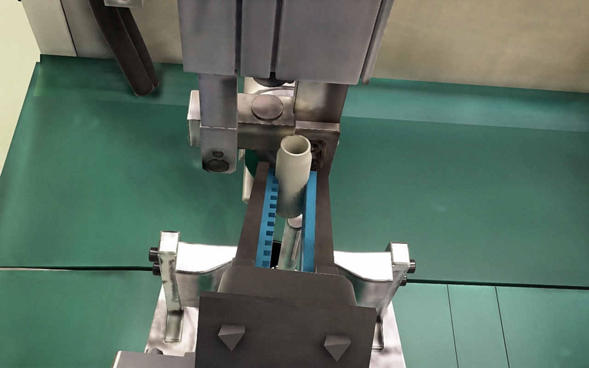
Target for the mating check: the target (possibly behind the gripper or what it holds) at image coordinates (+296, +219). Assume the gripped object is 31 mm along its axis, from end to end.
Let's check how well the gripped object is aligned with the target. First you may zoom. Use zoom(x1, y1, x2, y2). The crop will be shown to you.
zoom(230, 130, 350, 250)
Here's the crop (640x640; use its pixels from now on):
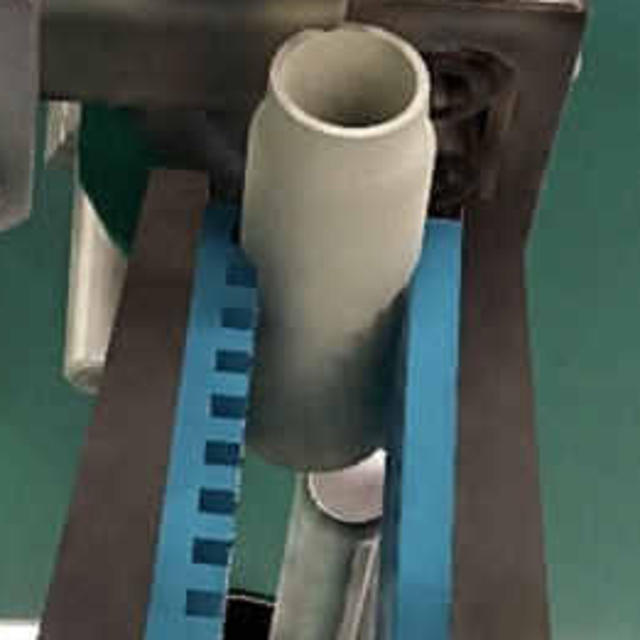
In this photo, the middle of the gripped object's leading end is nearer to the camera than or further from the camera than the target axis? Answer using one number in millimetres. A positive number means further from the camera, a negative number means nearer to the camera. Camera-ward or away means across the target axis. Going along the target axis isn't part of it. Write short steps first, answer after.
Leading end at x=310, y=410, target at x=354, y=479
Gap along the axis ≈ 5.6 mm
Pushed straight on, it lands at x=303, y=451
Its miss has a component of 17.2 px further from the camera
Scale that way ≈ 13.29 px/mm
Offset = 17.2 / 13.29 = 1.3 mm
Final answer: 1.3
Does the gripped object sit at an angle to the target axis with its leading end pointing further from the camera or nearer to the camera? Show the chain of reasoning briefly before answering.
If it were straight, the gripped object would be seen about 30° from end-on
It's seen about 39° from end-on
Its top leans 39 - 30 = 9° further from the camera, so its leading end points nearer to the camera
Final answer: Nearer
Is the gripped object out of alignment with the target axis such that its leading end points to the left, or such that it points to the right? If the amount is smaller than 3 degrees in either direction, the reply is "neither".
neither
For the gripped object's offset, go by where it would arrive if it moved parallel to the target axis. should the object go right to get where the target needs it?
yes
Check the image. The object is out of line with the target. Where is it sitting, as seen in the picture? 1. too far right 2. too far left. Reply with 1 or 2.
2
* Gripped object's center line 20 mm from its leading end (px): x=335, y=202
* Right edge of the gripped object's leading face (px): x=394, y=424
